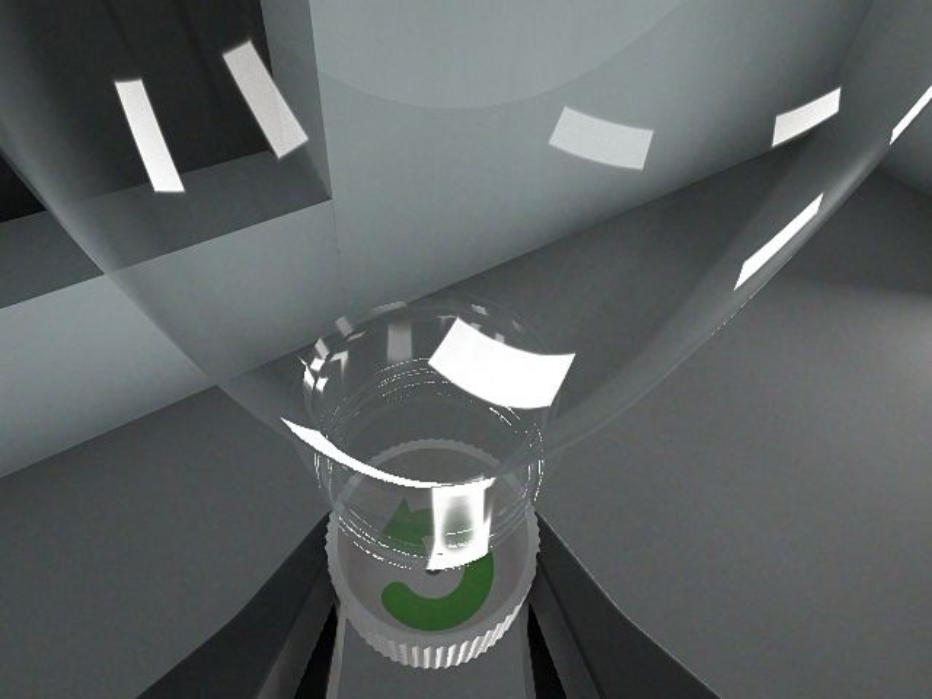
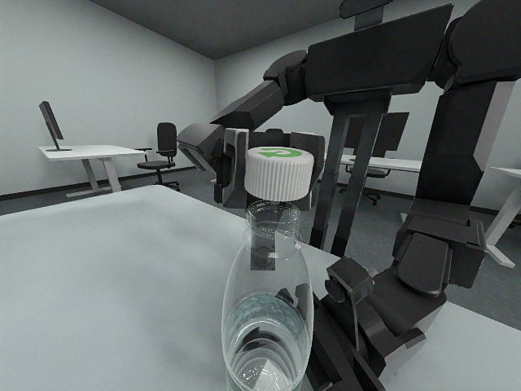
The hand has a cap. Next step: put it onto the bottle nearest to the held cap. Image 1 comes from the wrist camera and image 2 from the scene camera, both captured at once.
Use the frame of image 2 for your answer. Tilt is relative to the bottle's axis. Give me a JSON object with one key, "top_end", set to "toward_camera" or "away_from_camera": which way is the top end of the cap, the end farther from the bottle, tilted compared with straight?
{"top_end": "toward_camera"}
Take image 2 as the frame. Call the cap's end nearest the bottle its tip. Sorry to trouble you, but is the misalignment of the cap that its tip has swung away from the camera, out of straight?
Yes
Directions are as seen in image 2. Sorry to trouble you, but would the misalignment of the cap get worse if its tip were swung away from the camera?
Yes
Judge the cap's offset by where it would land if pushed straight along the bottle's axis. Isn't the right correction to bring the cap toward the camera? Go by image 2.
Yes
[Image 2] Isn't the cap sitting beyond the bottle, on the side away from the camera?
Yes
